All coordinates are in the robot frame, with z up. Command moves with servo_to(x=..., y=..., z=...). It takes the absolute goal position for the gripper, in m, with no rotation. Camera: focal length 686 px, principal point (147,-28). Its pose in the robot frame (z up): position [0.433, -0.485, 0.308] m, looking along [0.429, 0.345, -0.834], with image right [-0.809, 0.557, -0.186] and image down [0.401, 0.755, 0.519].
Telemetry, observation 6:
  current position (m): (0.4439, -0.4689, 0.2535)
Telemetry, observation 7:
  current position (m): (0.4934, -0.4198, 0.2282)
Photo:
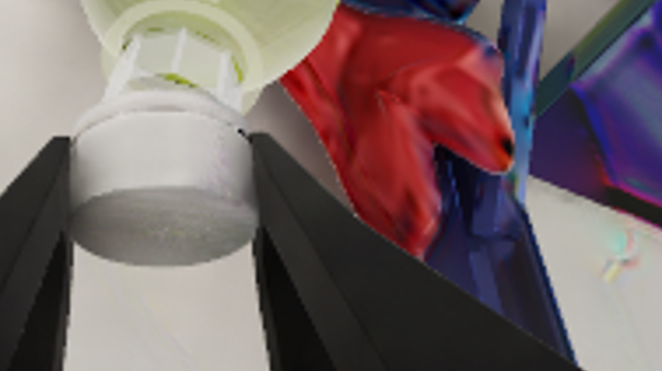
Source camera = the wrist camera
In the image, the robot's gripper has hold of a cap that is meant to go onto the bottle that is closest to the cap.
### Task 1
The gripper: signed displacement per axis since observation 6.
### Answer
(0.0495, 0.0491, -0.0253)
